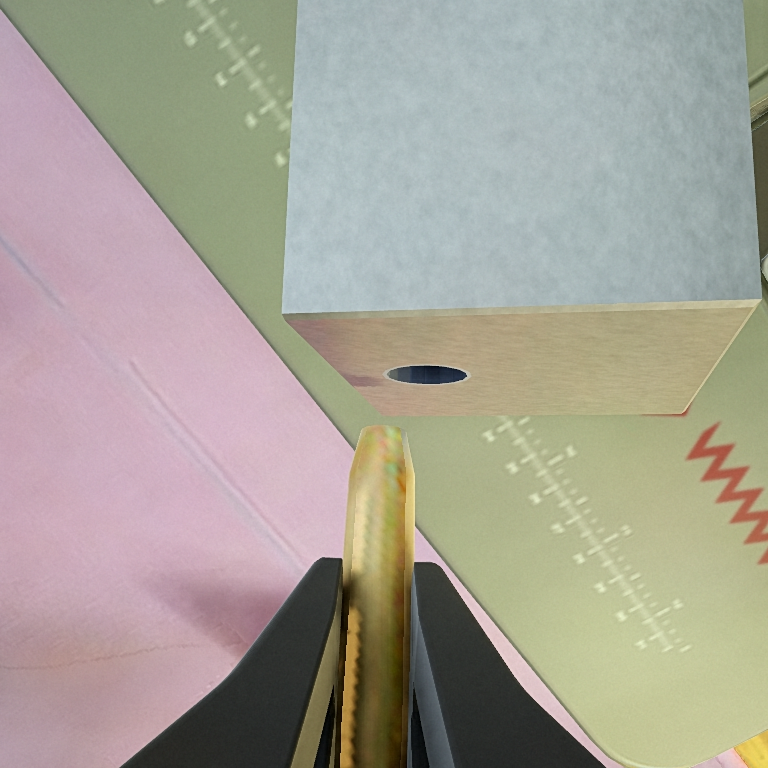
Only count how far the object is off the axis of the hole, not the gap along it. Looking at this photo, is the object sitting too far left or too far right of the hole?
It's sitting too far left.
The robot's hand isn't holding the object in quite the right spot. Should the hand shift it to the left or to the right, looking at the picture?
It should shift it to the right.
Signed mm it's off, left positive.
5.5 mm
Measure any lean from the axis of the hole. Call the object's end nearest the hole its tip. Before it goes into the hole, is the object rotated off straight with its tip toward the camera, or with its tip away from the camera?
It's rotated with its tip away from the camera.
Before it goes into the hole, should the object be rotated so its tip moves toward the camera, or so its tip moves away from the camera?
It should be rotated so its tip moves toward the camera.
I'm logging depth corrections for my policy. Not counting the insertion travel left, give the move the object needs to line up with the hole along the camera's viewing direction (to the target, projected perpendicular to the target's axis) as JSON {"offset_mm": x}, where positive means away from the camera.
{"offset_mm": -4.7}
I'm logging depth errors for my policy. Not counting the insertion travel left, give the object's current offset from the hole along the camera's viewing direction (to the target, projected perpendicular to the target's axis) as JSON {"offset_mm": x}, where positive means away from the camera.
{"offset_mm": 4.7}
